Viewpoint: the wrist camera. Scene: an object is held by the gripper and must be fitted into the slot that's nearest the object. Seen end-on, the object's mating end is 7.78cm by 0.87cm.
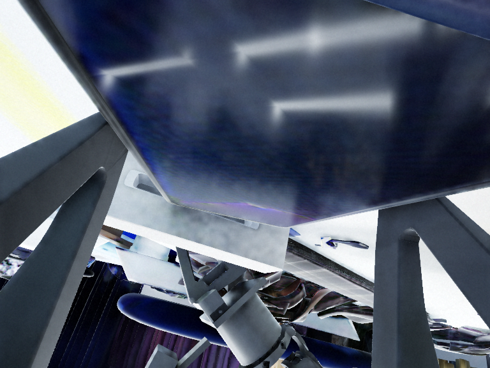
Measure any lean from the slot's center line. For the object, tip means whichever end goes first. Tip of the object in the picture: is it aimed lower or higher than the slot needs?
higher
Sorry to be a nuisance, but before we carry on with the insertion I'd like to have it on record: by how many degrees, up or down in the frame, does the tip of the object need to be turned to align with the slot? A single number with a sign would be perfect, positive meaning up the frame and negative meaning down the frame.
-8.5°
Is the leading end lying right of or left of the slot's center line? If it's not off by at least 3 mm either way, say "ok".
right
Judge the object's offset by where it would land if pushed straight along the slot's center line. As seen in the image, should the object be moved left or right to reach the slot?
Left
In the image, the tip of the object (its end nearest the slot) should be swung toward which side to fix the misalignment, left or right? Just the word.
left
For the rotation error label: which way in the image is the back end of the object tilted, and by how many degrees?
Left, 10.1°
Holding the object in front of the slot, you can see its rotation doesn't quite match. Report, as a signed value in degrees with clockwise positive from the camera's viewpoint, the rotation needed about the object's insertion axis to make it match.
+4.8 degrees
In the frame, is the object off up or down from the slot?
down
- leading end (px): (229, 210)
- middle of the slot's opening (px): (196, 200)
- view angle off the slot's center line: 19.7 deg
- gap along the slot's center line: 6.2 mm
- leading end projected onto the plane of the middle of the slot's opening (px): (226, 212)
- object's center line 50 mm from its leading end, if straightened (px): (259, 182)
